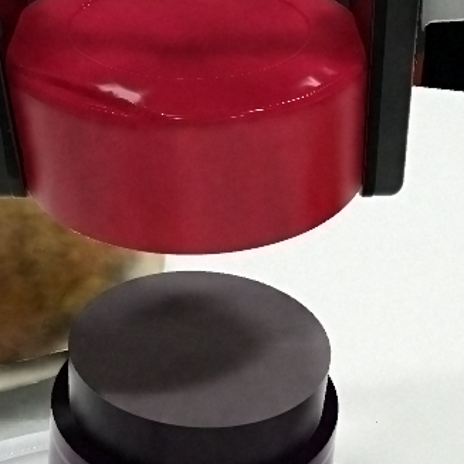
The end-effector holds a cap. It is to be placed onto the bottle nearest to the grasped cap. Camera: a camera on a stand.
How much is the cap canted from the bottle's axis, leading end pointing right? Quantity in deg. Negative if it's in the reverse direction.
6
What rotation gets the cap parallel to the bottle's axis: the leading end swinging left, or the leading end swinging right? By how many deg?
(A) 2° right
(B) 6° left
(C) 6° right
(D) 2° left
B
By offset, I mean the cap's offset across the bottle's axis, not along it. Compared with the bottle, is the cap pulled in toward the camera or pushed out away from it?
Pushed out
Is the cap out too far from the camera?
Yes
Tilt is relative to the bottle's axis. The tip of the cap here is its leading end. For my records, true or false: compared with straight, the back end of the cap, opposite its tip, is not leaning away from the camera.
True
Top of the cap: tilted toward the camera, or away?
Toward
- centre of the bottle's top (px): [203, 340]
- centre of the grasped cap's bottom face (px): [200, 160]
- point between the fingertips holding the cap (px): [201, 178]
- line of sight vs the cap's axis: 60°
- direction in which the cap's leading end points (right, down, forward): [-0.08, 0.77, 0.63]
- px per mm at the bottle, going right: 6.2
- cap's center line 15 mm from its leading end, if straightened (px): [206, 65]
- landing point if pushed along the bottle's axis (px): [190, 323]
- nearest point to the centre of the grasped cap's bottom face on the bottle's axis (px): [215, 176]
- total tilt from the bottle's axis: 7°
